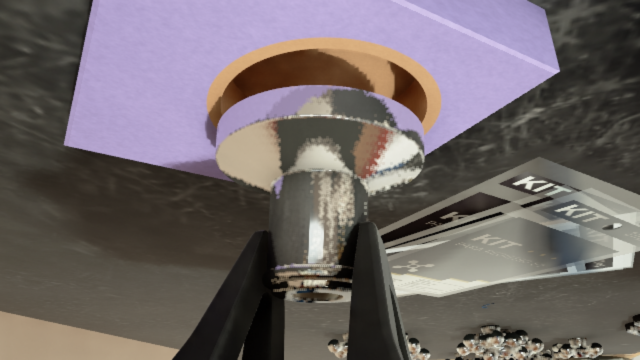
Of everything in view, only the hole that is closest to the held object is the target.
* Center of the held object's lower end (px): (320, 140)
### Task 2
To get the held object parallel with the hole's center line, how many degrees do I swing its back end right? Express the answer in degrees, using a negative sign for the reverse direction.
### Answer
1
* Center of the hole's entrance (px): (323, 115)
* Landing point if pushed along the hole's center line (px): (320, 117)
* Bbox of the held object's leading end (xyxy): [217, 84, 423, 178]
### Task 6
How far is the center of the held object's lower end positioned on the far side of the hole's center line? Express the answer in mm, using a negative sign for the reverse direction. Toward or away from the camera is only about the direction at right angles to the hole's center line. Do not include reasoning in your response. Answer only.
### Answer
1.2
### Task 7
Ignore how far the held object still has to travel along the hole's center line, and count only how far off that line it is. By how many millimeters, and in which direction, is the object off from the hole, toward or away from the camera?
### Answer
1.2 mm away from the camera
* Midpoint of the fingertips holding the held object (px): (319, 236)
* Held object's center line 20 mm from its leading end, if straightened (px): (320, 207)
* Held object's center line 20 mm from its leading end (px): (319, 208)
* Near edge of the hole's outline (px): (323, 48)
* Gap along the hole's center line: 7.4 mm
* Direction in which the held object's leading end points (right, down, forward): [0.02, -0.93, 0.38]
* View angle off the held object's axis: 63°
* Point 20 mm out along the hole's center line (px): (324, 179)
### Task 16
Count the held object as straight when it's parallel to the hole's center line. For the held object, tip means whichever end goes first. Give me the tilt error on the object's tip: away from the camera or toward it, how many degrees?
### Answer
Toward the camera, 3°
